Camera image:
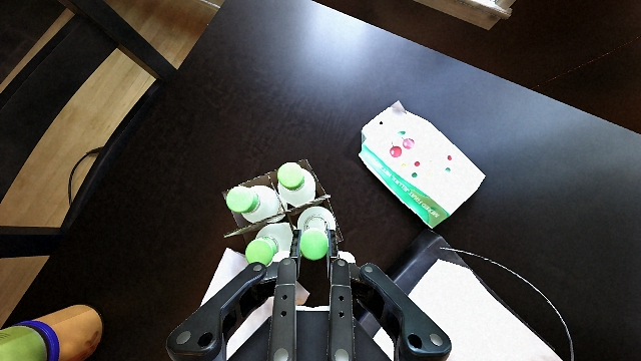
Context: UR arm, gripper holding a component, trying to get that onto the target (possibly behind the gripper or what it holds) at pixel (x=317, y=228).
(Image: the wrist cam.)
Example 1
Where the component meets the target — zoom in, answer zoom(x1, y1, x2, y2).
zoom(270, 210, 380, 320)
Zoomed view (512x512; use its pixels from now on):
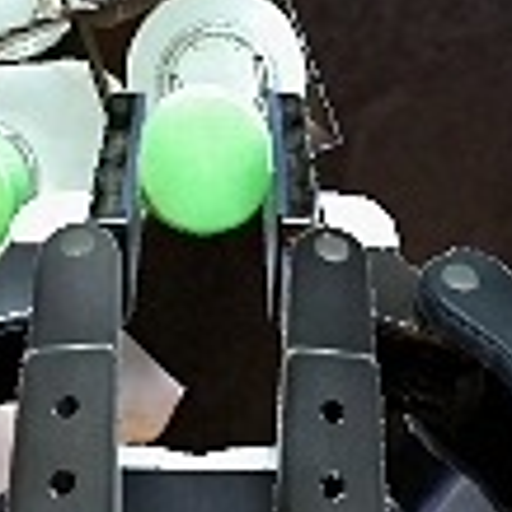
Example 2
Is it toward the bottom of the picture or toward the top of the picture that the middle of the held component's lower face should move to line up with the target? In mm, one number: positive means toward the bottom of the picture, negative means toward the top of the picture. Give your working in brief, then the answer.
Leading end at (204, 151), target at (220, 86)
Gap along the axis ≈ 3.8 mm
Pushed straight on, it lands at (205, 149)
Its miss has a component of 62.6 px toward the bottom of the picture
Scale that way ≈ 5.14 px/mm
Offset = 62.6 / 5.14 = 12.2 mm
So: -12.2
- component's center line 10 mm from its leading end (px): (204, 156)
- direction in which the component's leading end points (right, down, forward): [-0.03, 0.20, 0.98]
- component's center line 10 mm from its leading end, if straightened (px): (204, 157)
